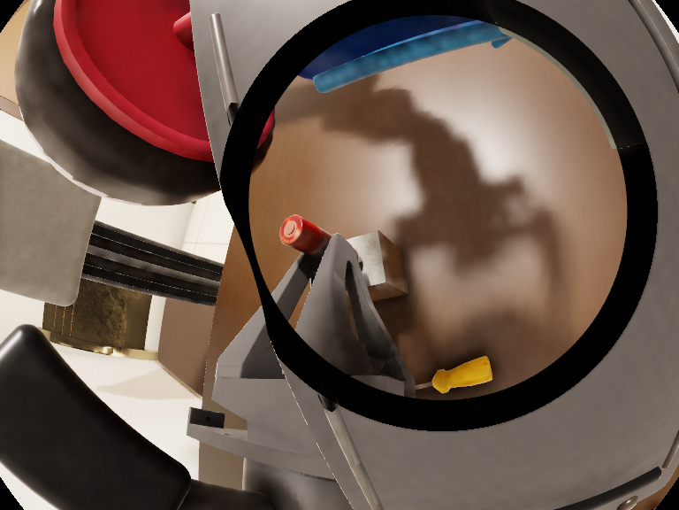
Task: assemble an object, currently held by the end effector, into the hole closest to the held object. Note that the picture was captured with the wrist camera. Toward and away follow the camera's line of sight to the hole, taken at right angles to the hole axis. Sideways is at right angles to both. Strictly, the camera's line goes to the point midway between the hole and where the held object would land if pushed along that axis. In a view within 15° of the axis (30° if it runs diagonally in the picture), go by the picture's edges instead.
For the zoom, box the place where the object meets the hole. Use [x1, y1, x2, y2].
[280, 200, 390, 310]
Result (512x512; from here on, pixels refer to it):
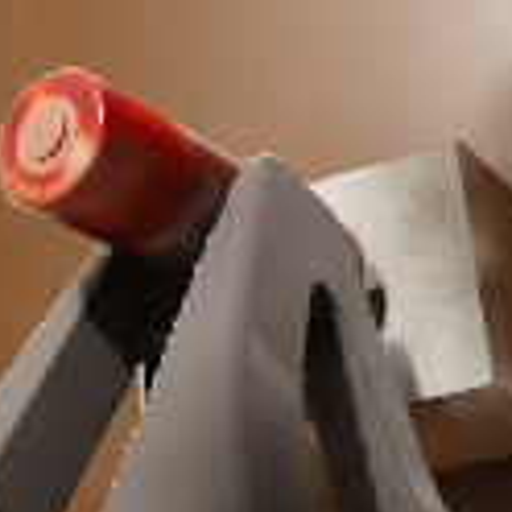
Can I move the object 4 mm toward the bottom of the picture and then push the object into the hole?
No. Swing the object's rear end 4 deg toward the viewer, pivoting on its leading end. Then make that move, and push it straight in.
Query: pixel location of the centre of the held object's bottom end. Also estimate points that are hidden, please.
(316, 274)
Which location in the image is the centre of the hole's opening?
(321, 311)
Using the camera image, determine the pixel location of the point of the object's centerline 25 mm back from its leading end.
(197, 212)
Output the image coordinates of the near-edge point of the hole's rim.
(378, 341)
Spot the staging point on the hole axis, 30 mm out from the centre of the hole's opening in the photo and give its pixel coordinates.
(193, 249)
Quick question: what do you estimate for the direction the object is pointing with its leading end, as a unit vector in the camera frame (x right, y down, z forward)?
[0.54, 0.27, 0.80]
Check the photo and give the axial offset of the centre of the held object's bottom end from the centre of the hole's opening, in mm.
6
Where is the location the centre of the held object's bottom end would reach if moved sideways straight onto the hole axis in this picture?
(300, 301)
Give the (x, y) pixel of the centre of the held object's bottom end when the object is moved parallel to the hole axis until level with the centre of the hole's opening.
(337, 285)
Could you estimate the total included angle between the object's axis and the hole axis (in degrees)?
4
